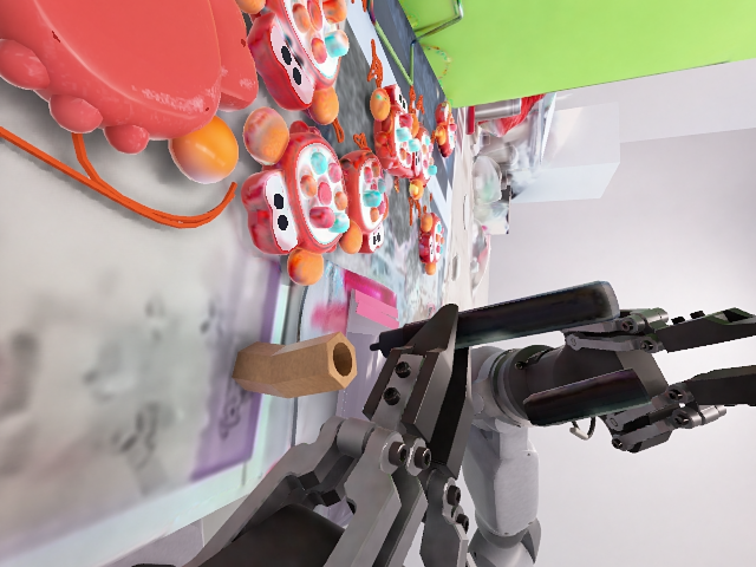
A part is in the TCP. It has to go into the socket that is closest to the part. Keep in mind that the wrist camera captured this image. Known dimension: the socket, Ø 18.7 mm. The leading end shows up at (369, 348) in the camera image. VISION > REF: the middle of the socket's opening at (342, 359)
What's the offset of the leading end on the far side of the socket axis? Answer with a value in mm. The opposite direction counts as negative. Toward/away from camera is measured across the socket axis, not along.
-10.6
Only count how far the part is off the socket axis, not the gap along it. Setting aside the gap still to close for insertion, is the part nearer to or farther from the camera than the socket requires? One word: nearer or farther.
nearer
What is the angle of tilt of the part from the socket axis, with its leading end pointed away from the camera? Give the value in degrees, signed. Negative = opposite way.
0
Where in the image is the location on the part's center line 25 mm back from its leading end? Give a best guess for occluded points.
(417, 338)
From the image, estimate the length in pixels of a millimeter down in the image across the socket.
1.9
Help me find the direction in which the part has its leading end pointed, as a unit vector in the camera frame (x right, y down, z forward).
[-0.87, 0.26, 0.41]
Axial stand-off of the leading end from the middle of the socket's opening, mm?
23.4 mm
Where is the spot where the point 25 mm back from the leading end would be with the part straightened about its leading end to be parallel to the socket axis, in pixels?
(416, 337)
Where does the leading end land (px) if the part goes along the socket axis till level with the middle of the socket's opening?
(330, 356)
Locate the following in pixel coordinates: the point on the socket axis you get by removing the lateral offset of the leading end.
(380, 350)
